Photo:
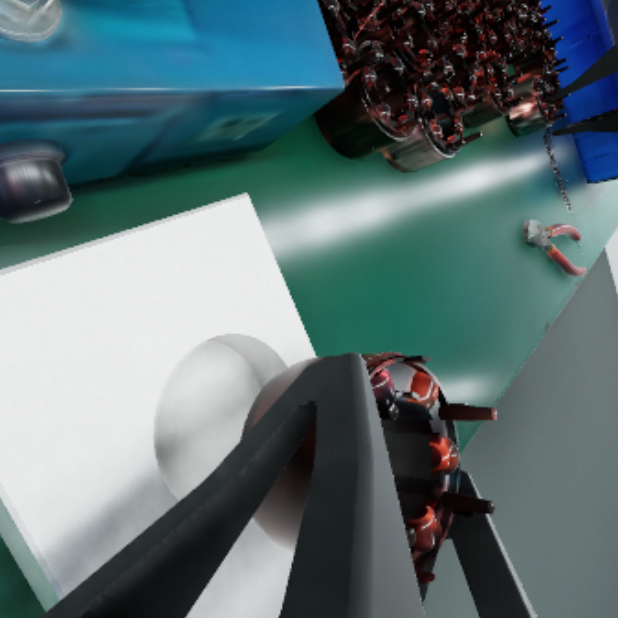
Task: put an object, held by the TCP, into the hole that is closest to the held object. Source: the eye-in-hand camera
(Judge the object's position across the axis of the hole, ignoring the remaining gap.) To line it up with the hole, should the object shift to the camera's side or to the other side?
the camera's side
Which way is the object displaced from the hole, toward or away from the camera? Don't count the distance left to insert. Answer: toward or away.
away
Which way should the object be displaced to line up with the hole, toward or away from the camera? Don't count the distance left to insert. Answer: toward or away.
toward
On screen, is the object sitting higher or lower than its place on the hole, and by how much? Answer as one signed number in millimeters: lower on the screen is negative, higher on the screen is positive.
-6.3 mm
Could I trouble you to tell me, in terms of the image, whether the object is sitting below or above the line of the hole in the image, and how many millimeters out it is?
Below, 6.3 mm
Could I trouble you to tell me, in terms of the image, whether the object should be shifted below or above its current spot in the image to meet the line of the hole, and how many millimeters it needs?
Above, 6.3 mm
